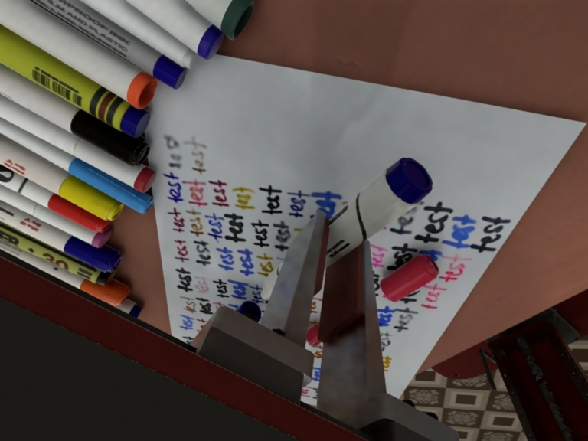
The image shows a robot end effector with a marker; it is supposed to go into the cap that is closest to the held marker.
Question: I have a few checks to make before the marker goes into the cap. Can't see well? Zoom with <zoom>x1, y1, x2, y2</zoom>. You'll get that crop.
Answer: <zoom>200, 250, 300, 350</zoom>
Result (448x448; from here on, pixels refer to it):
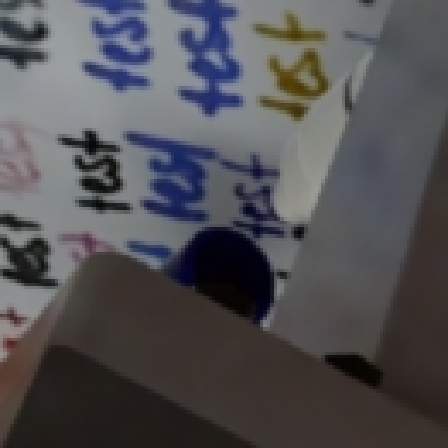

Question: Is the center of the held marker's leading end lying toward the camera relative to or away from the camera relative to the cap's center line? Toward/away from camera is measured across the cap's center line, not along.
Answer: toward

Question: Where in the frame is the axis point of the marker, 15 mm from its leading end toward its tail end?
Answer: (315, 181)

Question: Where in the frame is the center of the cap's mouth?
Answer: (232, 275)

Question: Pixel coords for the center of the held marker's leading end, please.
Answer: (273, 215)

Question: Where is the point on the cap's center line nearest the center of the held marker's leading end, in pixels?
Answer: (293, 226)

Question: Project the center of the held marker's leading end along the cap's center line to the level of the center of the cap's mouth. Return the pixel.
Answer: (212, 265)

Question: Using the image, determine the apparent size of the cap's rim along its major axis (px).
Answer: 92 px

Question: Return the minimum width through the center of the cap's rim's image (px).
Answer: 70 px

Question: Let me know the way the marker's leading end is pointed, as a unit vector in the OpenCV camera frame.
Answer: [-0.46, 0.48, 0.75]

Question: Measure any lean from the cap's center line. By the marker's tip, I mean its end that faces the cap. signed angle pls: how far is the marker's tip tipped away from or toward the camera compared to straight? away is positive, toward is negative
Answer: +16°

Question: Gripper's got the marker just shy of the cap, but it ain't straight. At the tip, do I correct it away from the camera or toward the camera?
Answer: Toward
